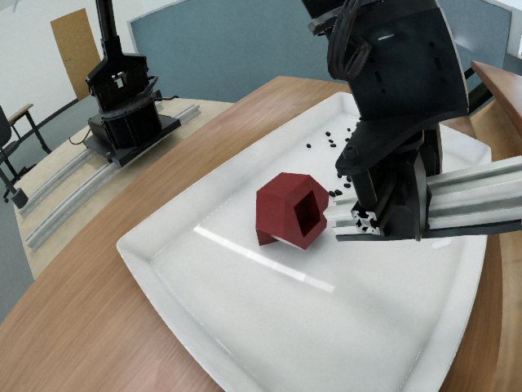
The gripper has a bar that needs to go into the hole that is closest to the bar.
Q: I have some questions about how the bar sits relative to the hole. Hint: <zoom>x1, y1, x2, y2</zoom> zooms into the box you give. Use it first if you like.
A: <zoom>270, 80, 510, 320</zoom>
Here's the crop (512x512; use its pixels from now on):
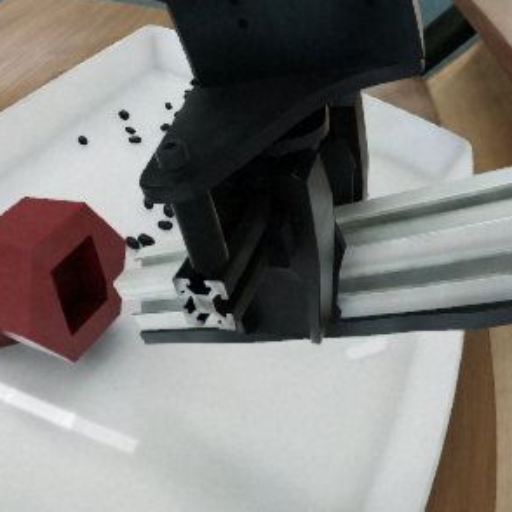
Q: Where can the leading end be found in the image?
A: (144, 295)
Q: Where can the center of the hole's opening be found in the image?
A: (81, 285)
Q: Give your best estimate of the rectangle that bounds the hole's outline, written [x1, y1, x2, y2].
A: [47, 233, 110, 336]
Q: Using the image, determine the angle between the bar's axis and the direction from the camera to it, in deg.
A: 47°
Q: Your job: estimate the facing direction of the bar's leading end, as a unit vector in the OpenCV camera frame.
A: [-0.49, 0.14, 0.86]
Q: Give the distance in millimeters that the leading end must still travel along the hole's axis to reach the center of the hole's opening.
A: 24.6 mm
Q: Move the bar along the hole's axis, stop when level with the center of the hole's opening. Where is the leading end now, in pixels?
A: (88, 282)
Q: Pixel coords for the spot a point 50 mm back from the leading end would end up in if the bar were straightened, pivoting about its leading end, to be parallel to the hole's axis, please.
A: (285, 328)
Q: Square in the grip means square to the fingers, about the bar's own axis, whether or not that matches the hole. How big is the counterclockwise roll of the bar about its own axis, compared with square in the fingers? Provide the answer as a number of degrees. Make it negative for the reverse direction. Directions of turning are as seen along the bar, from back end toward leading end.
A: -1
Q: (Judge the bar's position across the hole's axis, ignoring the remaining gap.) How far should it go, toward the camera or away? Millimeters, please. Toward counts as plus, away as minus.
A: +3.2 mm
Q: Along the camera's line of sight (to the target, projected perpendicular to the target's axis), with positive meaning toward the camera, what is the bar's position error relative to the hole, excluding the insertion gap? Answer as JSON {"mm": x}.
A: {"mm": -3.2}
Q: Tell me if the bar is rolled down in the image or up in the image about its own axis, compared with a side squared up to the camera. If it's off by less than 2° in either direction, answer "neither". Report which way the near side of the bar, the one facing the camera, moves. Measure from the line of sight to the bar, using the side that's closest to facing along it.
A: Down
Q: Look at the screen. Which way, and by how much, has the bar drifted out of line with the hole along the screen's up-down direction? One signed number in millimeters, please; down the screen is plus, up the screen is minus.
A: -1.7 mm
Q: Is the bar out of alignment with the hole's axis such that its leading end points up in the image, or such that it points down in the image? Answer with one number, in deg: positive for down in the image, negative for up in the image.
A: 14
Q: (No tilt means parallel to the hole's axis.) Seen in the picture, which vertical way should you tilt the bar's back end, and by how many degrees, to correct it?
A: Down, 14°
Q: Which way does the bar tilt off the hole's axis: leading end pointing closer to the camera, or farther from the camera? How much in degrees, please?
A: Farther, 12°
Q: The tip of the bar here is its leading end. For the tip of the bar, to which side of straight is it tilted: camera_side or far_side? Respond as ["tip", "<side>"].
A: ["tip", "far_side"]
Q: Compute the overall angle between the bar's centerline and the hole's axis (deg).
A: 18°
